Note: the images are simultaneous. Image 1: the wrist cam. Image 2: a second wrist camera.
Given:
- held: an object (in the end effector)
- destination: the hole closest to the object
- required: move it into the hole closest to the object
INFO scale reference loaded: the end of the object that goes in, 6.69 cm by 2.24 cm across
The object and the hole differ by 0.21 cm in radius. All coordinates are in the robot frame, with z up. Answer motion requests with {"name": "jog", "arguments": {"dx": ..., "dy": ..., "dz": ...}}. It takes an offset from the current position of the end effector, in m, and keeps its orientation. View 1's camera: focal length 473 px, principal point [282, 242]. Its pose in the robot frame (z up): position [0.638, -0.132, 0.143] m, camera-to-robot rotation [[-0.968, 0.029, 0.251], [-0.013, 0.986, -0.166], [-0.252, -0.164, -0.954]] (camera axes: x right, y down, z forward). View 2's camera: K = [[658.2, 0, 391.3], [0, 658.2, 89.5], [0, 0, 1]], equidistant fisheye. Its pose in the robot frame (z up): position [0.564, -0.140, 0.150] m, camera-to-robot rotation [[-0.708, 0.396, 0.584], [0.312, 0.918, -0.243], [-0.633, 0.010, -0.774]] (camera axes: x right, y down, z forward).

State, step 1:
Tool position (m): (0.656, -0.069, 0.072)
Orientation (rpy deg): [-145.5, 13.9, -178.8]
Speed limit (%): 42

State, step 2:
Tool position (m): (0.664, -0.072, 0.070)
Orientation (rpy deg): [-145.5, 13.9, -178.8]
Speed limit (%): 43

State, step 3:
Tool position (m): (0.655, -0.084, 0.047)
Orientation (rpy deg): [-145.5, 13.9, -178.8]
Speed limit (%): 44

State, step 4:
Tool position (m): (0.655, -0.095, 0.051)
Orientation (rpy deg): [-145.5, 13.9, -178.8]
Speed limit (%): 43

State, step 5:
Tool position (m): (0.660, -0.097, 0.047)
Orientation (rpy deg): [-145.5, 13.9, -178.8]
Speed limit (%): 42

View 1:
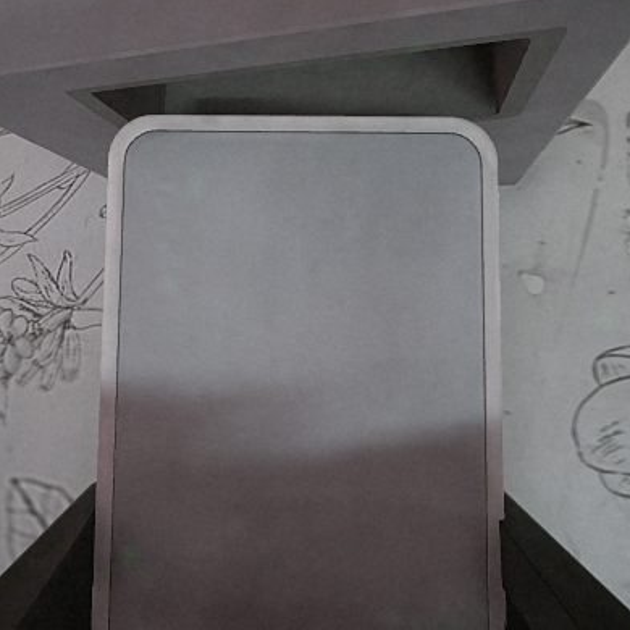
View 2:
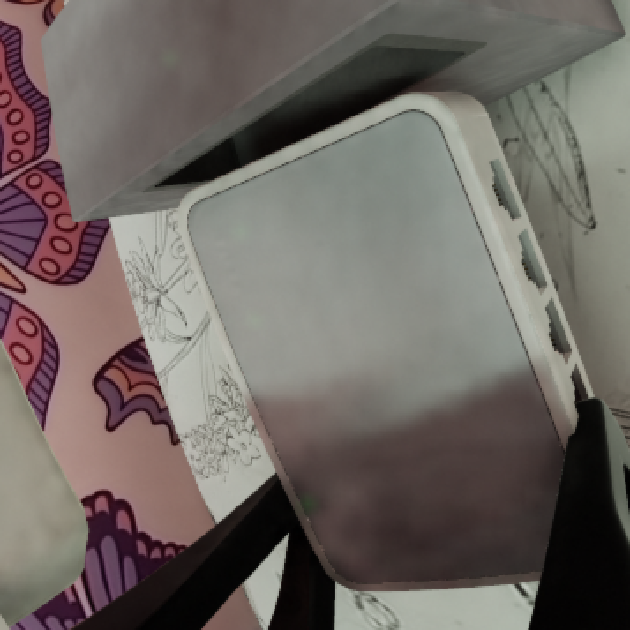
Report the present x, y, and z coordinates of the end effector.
(0.660, -0.097, 0.047)
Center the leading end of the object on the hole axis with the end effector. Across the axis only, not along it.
{"name": "jog", "arguments": {"dx": -0.001, "dy": 0.000, "dz": 0.005}}
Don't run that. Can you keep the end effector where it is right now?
{"name": "jog", "arguments": {"dx": 0.000, "dy": 0.000, "dz": 0.000}}
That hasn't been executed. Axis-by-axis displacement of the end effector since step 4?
(0.005, -0.002, -0.004)
